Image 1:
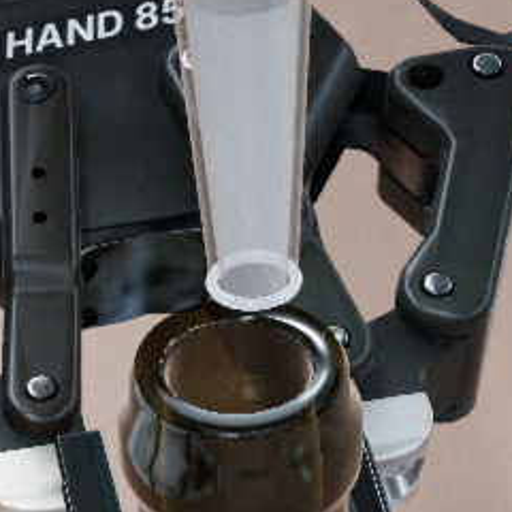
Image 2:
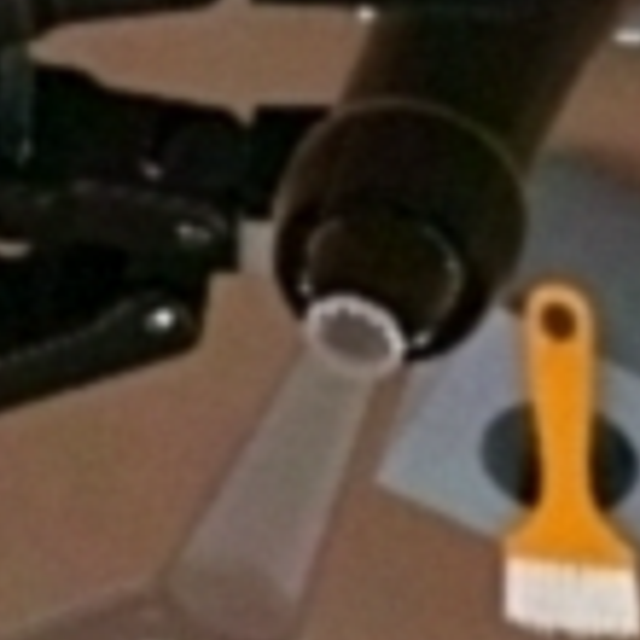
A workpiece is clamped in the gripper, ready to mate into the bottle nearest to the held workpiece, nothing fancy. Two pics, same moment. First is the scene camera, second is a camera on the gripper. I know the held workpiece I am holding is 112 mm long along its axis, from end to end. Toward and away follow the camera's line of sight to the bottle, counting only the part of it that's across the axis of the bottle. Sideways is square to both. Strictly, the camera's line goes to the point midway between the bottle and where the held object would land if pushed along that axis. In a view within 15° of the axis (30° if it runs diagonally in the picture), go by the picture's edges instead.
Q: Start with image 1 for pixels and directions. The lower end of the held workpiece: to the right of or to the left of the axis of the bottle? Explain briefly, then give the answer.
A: Leading end at [254, 285], bottle at [238, 362]
Gap along the axis ≈ 12.7 mm
Pushed straight in, it lands at [254, 361]
Its miss has a component of 16.7 px right
Scale that way ≈ 7.59 px/mm
Offset = 16.7 / 7.59 = 2.2 mm
So: right
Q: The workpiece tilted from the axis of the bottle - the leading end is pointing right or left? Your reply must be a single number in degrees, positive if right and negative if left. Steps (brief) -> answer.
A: Leading end at [254, 285]
30 mm back along its center line: [245, 80]
If it were straight, that would be at [251, 88]
The difference has a component of 6.5 px left
At about 8.27 px/mm, that's 6.5 / 8.27 = 0.8 mm
Its tail end leans asin(0.8 / 30) = 2° that way, so its leading end points right
So: 2
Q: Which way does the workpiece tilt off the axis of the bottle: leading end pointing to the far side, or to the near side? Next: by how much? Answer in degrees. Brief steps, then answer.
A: If it were straight, the workpiece would be seen about 52° from end-on
It's seen about 56° from end-on
Its tail end leans 56 - 52 = 4° to the far side, so its leading end points to the near side
So: near side, 4°
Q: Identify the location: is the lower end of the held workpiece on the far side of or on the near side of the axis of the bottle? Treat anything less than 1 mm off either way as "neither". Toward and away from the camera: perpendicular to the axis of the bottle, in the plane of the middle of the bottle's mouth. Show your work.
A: Image 1: leading end at [254, 285], bottle at [238, 362]
Image 2: leading end at [355, 334], bottle at [378, 281]
Let g be the gap along the axis, d the offset away from image 1's camera, and s the offset to the right in image 1
s ≈ 2.2 mm
In image 1 it looks 9.9 mm out along the axis: 0.77 g + 0.64 d = 9.9
In image 2 it looks -0.2 mm across the axis (right is positive): -1.0 d - 0.02 s = -0.2
Solving: g = 12.7 mm, d = 0.2 mm
So: neither
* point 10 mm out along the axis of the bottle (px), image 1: [237, 303]
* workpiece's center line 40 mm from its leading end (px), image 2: [239, 578]
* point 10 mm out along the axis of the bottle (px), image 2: [358, 332]
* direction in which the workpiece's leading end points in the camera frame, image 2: [0.21, -0.74, 0.64]
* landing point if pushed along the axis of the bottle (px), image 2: [381, 268]
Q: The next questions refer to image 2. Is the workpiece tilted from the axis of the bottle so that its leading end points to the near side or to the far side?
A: near side
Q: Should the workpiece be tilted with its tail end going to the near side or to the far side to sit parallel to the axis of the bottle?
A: near side
